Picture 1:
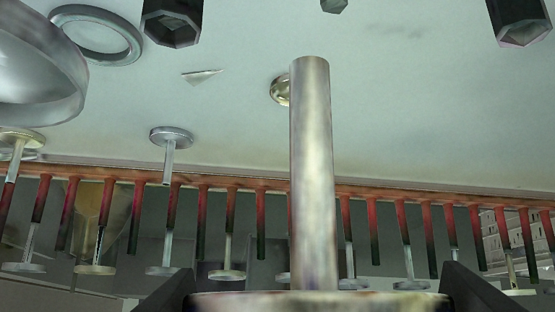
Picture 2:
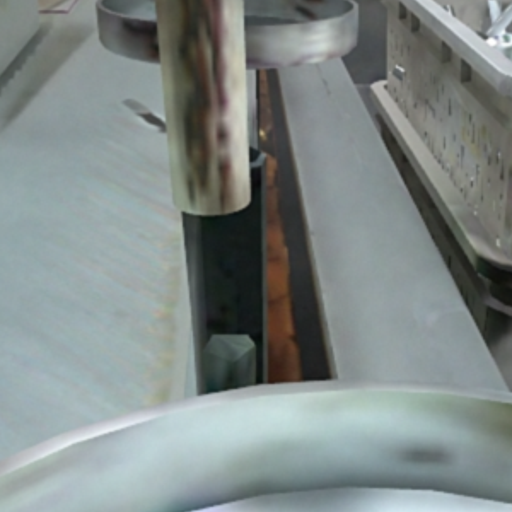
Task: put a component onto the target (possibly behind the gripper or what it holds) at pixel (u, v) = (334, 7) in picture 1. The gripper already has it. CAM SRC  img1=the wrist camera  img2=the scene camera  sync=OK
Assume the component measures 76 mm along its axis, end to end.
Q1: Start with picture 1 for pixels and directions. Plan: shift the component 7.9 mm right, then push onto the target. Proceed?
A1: Yes. It's already straight, so go ahead.
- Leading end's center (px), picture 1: (309,67)
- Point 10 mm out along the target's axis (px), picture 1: (334,32)
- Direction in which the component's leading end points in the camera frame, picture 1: [0.00, -0.94, 0.34]
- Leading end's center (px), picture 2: (212,199)
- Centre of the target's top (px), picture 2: (228,343)
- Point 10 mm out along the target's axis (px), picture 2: (226,289)
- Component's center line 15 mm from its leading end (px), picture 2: (206,107)
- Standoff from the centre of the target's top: 22.3 mm
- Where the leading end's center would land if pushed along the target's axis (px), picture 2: (218,321)
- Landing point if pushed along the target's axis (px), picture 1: (309,7)

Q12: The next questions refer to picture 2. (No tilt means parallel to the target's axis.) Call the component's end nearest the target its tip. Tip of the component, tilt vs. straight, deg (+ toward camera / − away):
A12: -1.6°

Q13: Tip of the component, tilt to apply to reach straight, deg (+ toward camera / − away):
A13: 1.6°
